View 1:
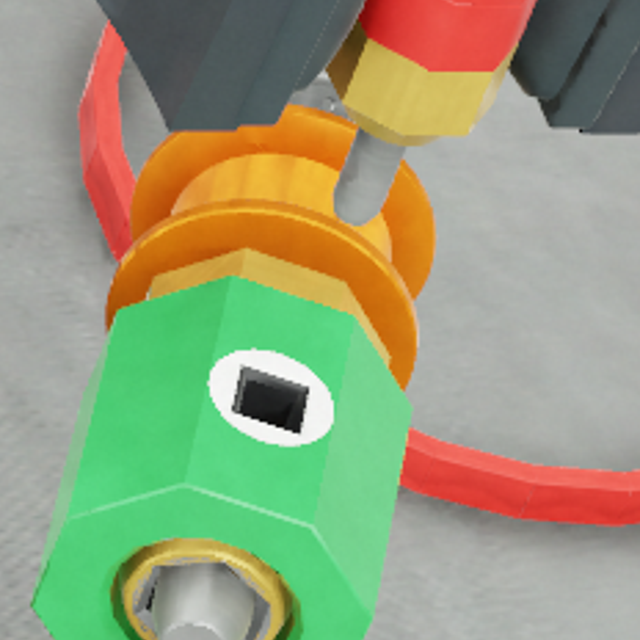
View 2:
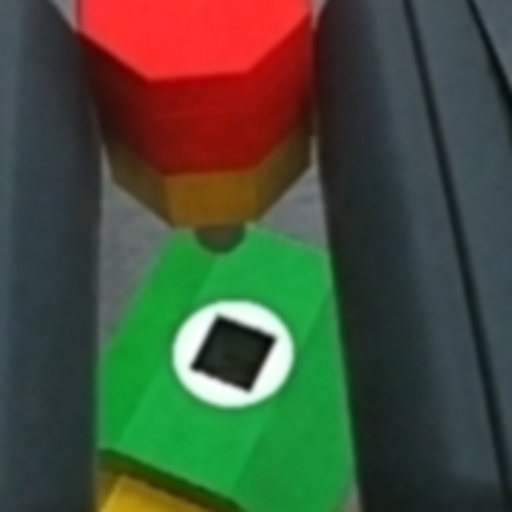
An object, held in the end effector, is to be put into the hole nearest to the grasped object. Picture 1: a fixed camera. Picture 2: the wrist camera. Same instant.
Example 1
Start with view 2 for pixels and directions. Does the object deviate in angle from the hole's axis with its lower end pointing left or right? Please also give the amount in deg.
Right, 1°
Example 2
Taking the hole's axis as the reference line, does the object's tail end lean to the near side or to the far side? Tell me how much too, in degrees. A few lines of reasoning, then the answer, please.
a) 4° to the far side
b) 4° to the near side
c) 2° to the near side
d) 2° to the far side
Lower end at (220, 238)
30 mm back along its center line: (199, 44)
If it were straight, that would be at (202, 23)
The difference has a component of 20.2 px to the near side
At about 10.14 px/mm, that's 20.2 / 10.14 = 2.0 mm
Its tail end leans asin(2.0 / 30) = 4° that way, so its lower end points to the far side
Answer: b
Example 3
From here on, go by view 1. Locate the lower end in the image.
(350, 215)
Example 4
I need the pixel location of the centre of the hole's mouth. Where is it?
(271, 397)
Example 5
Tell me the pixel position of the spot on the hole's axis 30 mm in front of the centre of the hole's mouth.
(367, 184)
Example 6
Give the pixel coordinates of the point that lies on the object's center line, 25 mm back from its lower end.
(432, 16)
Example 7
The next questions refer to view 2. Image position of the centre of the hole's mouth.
(233, 352)
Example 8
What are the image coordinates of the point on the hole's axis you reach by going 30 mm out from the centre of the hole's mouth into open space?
(221, 201)
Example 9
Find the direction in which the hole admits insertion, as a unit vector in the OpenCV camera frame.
[0.07, 0.68, 0.73]
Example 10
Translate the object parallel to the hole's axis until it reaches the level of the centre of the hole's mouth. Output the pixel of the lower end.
(230, 359)
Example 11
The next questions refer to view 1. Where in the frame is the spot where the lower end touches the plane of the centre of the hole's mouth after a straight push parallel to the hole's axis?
(271, 391)
